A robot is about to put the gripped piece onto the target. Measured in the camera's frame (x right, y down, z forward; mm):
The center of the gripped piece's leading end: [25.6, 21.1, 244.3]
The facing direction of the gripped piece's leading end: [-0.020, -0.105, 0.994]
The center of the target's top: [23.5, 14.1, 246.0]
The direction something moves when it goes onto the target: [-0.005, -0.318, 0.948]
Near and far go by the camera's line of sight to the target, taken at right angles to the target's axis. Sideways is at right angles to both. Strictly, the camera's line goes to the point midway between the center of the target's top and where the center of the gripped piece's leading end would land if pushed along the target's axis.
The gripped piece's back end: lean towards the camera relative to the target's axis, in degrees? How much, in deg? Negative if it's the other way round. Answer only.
12
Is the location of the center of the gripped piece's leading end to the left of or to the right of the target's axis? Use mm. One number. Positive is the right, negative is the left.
0.4
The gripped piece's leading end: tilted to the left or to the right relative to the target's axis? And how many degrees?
4° left
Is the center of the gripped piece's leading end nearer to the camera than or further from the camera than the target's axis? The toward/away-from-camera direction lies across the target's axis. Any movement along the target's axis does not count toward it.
further
